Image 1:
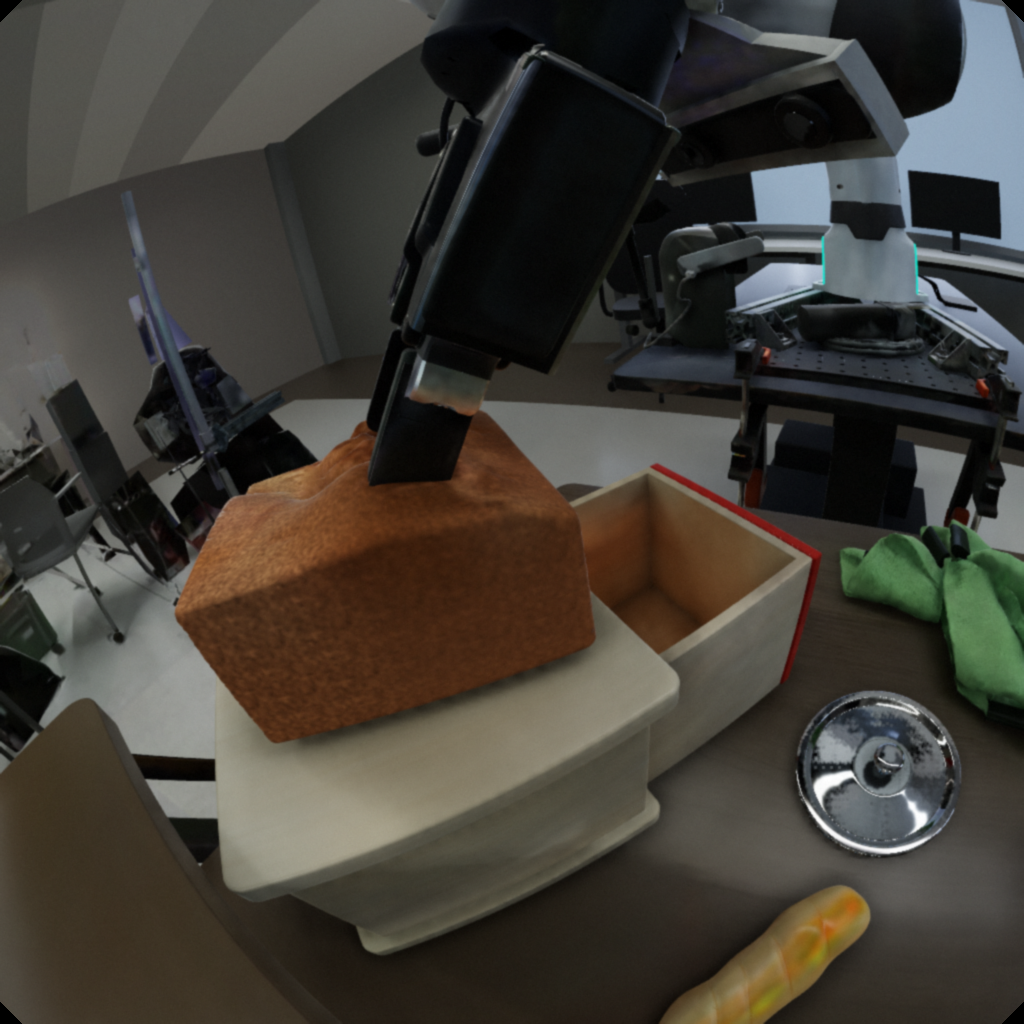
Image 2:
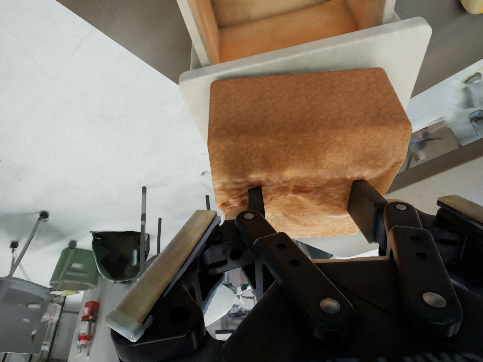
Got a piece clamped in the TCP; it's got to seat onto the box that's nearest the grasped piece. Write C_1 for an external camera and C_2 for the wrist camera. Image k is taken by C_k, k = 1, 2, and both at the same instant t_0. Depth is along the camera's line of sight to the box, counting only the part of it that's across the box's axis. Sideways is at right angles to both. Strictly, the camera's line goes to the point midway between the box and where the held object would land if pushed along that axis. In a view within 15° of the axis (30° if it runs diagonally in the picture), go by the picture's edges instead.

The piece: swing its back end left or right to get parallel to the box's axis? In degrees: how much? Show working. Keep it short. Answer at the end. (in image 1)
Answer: Leading end at (411, 607)
50 mm back along its center line: (366, 494)
If it were straight, that would be at (364, 496)
The difference has a component of 2.0 px right
At about 3.02 px/mm, that's 2.0 / 3.02 = 0.7 mm
Its back end leans asin(0.7 / 50) = 1° that way, so its leading end points left
=> left, 1 degree
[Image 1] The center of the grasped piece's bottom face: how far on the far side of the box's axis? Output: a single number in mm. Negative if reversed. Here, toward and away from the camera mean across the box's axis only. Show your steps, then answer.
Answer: Image 1: leading end at (411, 607), box at (386, 646)
Image 2: leading end at (288, 135), box at (302, 141)
Let g be the gap along the axis, d the offset away from image 1's camera, and s the offset to the right in image 1
s ≈ 14.8 mm
In image 1 it looks 8.8 mm out along the axis: 0.75 g + 0.66 d - 0.04 s = 8.8
In image 2 it looks -8.8 mm across the axis (right is positive): -1.0 d + 0.07 s = -8.8
Solving: g = 3.9 mm, d = 9.8 mm
=> 9.8
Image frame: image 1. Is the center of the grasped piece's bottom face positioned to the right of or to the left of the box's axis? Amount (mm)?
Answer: right, 14.8 mm
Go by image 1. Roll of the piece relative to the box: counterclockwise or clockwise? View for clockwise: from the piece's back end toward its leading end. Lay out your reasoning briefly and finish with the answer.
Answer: Across its leading end, its midline runs from (284, 646) to (543, 563)
Matched to the box, that would run from (284, 661) to (534, 553)
So it's rolled about 9° clockwise
=> clockwise
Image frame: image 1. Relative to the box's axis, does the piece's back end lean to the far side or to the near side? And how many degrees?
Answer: far side, 1 degree
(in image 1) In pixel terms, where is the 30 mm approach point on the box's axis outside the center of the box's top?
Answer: (355, 585)
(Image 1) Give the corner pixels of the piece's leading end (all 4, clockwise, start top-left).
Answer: (295, 576), (508, 508), (596, 647), (275, 747)
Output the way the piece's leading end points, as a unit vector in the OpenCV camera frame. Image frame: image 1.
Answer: [0.19, 0.84, 0.50]
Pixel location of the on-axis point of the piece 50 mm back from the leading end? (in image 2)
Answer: (298, 193)
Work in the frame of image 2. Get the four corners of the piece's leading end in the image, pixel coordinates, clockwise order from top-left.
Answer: (211, 77), (382, 65), (340, 173), (228, 180)
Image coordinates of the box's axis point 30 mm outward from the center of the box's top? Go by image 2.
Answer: (310, 172)
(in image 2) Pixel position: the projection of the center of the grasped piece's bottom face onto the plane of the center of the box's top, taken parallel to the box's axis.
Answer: (288, 131)
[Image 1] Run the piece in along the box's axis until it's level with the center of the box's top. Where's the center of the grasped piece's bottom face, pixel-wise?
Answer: (414, 615)
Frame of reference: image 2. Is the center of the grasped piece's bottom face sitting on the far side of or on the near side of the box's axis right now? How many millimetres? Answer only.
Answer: near side, 15.3 mm
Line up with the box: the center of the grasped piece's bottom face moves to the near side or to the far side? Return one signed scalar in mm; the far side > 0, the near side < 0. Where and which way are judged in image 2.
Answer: 15.3
